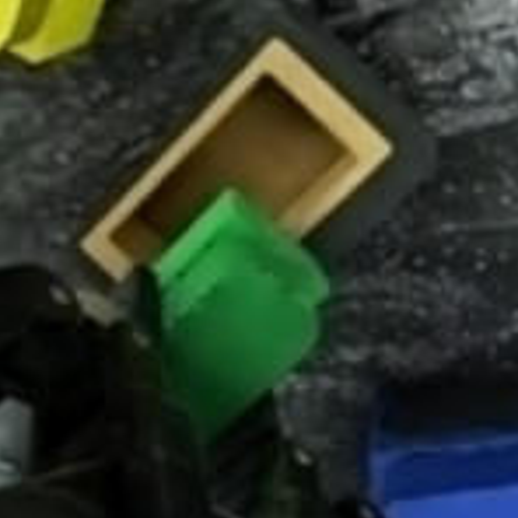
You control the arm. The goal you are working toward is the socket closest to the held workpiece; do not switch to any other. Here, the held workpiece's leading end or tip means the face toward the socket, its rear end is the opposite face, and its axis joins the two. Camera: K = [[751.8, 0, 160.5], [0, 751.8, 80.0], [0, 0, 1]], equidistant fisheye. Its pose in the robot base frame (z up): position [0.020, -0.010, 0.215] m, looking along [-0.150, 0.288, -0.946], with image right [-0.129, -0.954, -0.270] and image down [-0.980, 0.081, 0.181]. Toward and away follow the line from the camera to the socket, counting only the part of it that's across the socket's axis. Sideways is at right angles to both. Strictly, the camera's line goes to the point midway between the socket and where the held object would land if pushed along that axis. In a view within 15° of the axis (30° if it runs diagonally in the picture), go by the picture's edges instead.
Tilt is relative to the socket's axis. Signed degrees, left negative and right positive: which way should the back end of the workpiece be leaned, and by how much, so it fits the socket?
-13°
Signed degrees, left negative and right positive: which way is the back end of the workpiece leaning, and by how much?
+13°
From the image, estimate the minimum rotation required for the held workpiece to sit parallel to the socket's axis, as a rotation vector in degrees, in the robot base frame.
[-15, 0, 0]
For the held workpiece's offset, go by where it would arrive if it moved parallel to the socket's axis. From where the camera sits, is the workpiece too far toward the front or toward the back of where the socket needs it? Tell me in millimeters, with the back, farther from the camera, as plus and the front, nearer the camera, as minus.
+28 mm
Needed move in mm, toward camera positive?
28 mm
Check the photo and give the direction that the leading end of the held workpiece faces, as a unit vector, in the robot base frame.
[0.00, 0.26, -0.97]
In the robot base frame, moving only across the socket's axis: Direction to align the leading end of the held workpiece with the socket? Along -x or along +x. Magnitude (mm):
+x, 26 mm
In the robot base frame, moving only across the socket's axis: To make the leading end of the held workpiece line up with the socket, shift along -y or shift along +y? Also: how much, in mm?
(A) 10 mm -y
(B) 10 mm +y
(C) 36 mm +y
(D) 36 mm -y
A
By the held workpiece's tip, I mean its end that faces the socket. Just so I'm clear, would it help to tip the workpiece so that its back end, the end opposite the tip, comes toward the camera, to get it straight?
No
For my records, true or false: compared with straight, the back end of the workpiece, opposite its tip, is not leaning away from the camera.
True
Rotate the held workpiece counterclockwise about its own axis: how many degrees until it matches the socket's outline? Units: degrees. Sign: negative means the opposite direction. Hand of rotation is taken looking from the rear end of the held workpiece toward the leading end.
0
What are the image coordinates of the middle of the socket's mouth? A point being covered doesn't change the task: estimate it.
(227, 201)
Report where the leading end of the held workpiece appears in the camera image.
(191, 310)
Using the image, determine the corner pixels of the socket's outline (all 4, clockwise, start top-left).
(266, 69), (361, 159), (191, 316), (105, 237)
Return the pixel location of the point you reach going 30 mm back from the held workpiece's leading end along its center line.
(194, 369)
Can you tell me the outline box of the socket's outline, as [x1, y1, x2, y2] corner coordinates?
[105, 69, 361, 316]
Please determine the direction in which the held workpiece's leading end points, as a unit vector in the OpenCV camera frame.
[0.01, -0.16, 0.99]
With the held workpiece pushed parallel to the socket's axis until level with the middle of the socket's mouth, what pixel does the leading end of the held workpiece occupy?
(199, 295)
